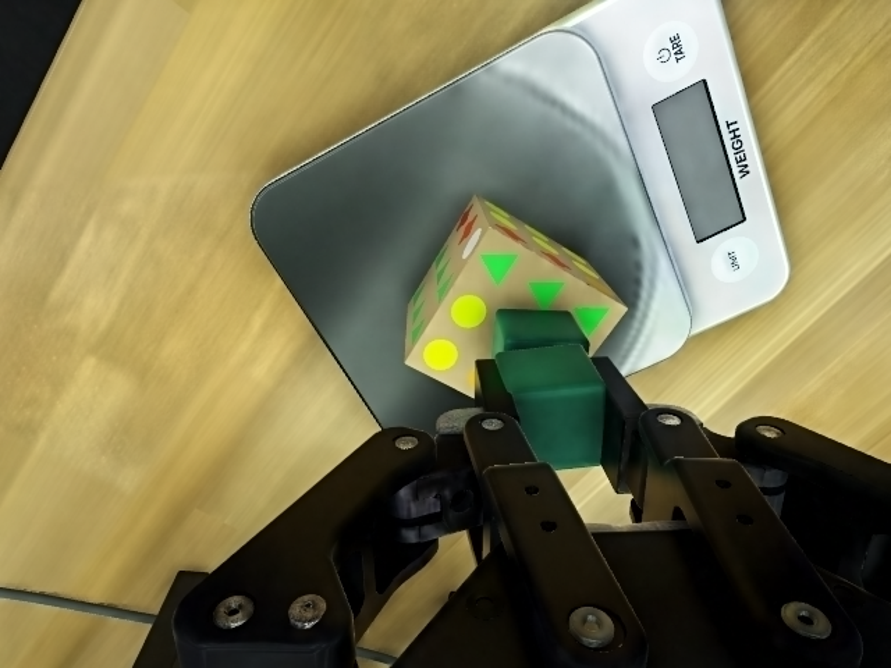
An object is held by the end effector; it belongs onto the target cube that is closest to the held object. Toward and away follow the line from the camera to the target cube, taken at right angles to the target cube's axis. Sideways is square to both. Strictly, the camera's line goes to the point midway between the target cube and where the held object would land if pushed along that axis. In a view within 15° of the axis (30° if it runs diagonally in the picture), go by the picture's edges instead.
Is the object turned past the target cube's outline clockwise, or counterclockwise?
counterclockwise

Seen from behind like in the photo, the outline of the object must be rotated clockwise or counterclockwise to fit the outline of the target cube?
clockwise

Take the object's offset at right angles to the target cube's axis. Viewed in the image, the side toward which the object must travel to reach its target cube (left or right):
Right

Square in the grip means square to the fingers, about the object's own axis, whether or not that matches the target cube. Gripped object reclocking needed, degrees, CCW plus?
-5.2°

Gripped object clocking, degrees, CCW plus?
+5.2°

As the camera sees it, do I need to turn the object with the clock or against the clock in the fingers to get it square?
with
